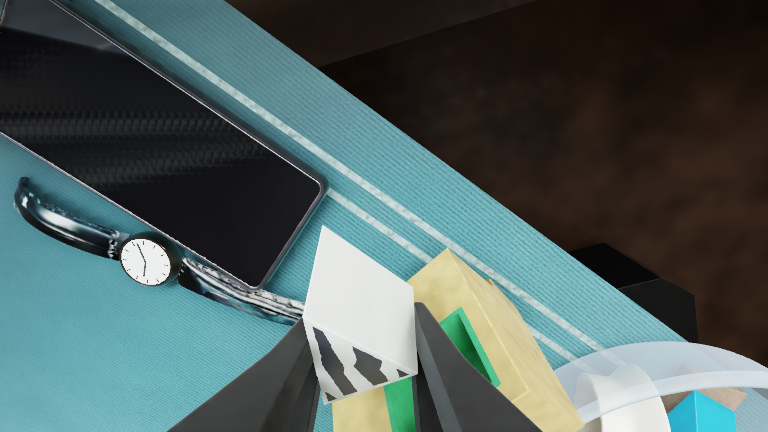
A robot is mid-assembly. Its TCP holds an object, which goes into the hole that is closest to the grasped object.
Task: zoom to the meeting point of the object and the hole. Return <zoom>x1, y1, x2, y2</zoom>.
<zoom>200, 92, 540, 432</zoom>
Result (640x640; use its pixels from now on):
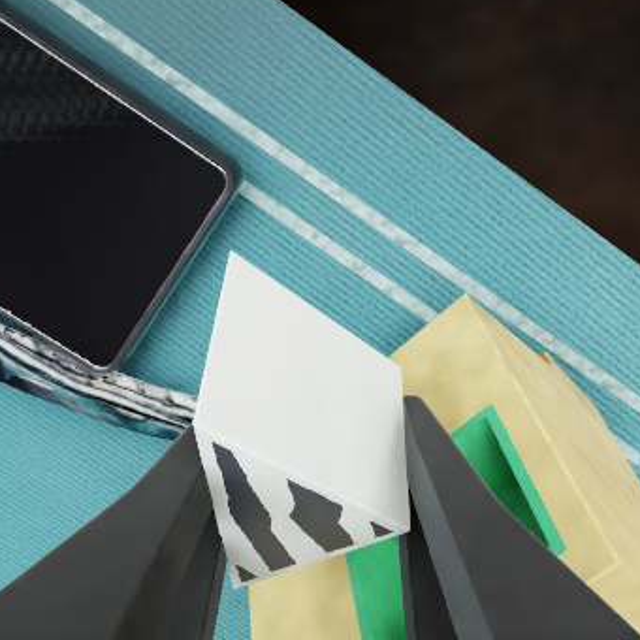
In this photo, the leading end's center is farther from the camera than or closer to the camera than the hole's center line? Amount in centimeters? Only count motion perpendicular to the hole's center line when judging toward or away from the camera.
Farther, 0.3 cm
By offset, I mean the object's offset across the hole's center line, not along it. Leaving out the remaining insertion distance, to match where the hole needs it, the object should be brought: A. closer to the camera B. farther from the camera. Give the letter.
A
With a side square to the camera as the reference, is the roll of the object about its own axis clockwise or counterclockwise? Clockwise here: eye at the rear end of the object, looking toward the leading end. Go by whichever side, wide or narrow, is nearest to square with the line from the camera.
Counterclockwise
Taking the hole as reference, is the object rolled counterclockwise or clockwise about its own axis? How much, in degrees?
Clockwise, 16°
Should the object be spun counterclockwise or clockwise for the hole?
Counterclockwise
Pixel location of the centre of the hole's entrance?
[434, 532]
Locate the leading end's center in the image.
[319, 477]
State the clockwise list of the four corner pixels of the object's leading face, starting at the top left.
[254, 440], [403, 367], [413, 532], [234, 590]
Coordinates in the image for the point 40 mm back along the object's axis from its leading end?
[131, 383]
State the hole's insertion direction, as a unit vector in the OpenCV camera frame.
[0.67, 0.55, 0.50]
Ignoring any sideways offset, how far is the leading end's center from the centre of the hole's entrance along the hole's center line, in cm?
3.0 cm
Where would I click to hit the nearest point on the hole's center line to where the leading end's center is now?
[330, 479]
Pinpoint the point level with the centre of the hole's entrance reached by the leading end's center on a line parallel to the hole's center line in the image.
[423, 530]
